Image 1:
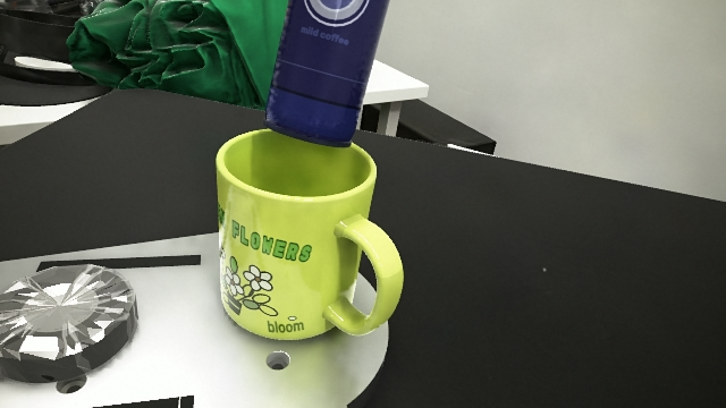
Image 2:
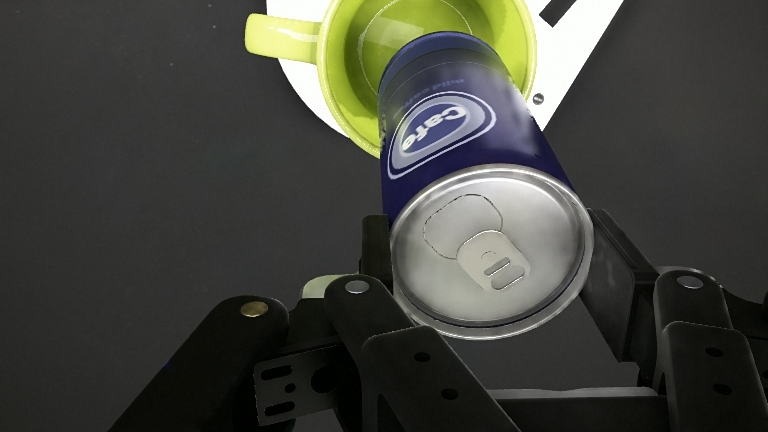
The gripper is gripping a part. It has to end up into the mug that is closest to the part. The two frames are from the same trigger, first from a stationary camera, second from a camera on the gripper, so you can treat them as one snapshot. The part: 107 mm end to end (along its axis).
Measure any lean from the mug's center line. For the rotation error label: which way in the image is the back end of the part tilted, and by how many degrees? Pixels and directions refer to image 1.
Right, 9°
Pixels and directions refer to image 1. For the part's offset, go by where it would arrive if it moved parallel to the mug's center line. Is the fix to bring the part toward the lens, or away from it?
Toward the lens, 13.8 mm.
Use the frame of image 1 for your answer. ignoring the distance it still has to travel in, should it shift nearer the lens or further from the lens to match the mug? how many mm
nearer the lens, 13.8 mm
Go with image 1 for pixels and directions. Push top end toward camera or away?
toward
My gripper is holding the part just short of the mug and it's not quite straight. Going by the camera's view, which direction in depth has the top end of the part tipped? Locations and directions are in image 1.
Away from the camera
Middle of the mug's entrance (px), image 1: (298, 158)
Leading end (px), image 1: (307, 134)
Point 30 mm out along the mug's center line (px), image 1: (302, 105)
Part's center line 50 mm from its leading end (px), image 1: (329, 42)
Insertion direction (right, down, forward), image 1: [-0.14, 0.85, 0.51]
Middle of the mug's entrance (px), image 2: (426, 60)
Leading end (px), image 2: (443, 96)
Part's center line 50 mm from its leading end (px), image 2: (460, 155)
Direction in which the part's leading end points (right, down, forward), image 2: [-0.03, -0.53, 0.85]
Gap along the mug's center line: 8.6 mm
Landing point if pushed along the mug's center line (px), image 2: (442, 94)
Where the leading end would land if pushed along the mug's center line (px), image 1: (306, 148)
